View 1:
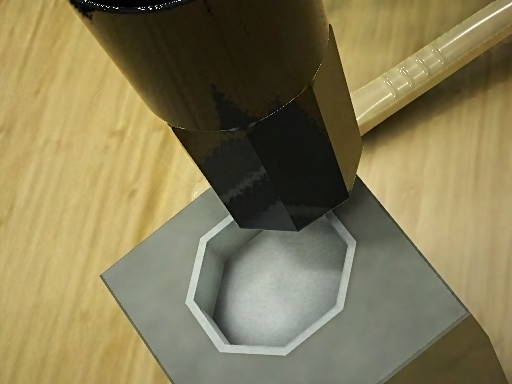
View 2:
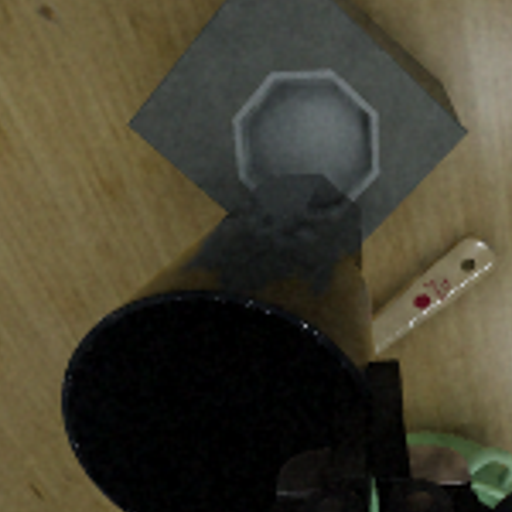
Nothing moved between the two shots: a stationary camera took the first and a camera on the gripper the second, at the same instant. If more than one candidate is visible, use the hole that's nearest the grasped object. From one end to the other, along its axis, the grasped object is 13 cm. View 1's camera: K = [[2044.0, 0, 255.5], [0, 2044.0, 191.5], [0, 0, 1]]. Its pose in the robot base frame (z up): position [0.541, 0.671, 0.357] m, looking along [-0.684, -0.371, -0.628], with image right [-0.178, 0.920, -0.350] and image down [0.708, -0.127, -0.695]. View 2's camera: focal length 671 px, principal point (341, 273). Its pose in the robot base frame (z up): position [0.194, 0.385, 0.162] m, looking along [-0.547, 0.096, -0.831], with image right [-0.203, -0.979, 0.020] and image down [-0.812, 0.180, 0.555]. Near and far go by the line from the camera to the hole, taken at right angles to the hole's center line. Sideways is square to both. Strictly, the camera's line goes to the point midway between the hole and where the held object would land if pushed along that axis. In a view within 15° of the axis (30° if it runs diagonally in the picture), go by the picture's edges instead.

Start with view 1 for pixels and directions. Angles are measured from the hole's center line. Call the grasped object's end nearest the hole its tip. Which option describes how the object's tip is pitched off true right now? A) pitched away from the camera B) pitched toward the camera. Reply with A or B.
B
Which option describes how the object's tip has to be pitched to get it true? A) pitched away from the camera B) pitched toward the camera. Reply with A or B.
A
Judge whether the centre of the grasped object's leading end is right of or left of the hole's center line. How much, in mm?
right, 27.2 mm
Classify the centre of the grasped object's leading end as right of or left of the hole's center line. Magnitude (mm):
right, 27.2 mm
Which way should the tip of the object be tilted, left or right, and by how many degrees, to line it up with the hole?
Right, 9.0 degrees
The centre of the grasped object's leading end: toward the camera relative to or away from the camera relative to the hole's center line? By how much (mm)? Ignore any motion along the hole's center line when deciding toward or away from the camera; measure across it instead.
away, 20.4 mm
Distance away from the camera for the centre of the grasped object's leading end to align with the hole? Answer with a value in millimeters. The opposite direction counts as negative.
-20.4
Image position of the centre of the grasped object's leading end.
(288, 171)
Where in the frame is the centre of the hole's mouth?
(269, 272)
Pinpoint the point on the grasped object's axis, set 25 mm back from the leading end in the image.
(267, 127)
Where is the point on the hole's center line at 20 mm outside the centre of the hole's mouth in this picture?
(246, 247)
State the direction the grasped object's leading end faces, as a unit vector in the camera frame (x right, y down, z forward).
[0.29, 0.57, 0.77]
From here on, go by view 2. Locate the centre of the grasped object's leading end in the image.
(301, 231)
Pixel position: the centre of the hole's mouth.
(306, 146)
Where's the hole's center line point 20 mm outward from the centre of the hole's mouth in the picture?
(302, 151)
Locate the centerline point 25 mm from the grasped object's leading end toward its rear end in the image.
(291, 256)
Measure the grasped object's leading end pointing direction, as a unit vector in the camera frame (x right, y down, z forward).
[0.11, -0.43, 0.90]
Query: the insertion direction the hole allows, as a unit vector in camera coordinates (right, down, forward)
[0.04, -0.29, 0.96]
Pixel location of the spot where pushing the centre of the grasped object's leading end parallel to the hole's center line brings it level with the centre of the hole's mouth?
(304, 226)
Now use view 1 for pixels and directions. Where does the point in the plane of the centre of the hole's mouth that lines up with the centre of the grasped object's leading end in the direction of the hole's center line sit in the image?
(298, 183)
